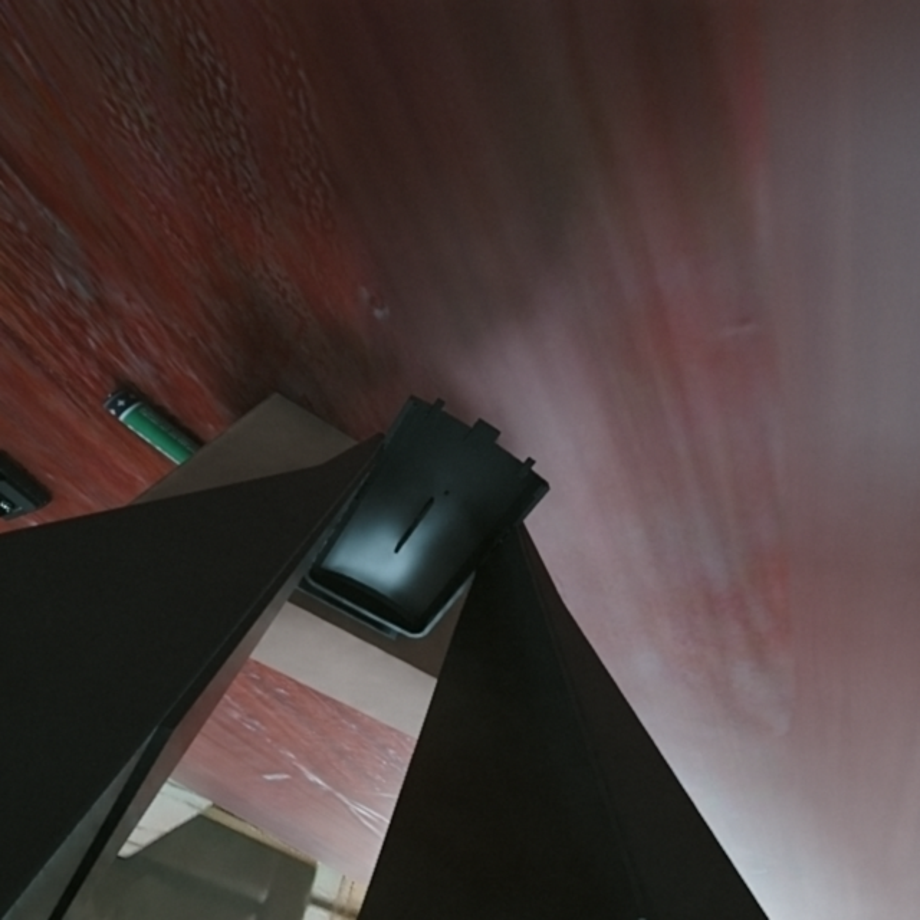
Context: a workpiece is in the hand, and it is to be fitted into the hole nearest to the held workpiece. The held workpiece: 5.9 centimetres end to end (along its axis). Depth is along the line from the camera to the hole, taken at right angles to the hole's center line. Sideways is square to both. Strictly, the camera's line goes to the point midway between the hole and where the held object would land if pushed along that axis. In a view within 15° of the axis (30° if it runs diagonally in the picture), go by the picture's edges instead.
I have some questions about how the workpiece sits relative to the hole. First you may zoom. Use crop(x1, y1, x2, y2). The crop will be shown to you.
crop(210, 340, 570, 700)
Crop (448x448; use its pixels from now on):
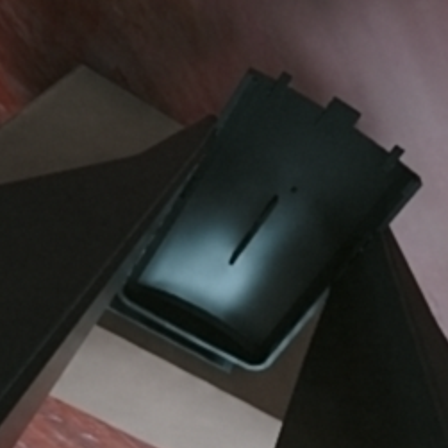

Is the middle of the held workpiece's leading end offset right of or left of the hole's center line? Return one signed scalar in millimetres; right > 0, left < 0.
9.1

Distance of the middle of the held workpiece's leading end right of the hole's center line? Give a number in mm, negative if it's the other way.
9.1

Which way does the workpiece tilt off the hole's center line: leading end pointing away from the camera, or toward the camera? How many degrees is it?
toward, 14°

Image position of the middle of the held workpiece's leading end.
(191, 325)

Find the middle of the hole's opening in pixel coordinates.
(154, 305)

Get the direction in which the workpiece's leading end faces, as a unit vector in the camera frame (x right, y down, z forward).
[-0.55, 0.76, 0.35]

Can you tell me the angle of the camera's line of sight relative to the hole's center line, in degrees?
32°

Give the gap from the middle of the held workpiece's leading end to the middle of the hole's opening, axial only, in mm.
3.3 mm

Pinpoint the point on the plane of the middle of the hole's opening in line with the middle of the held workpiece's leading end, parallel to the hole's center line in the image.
(185, 332)

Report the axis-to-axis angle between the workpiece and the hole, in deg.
14°
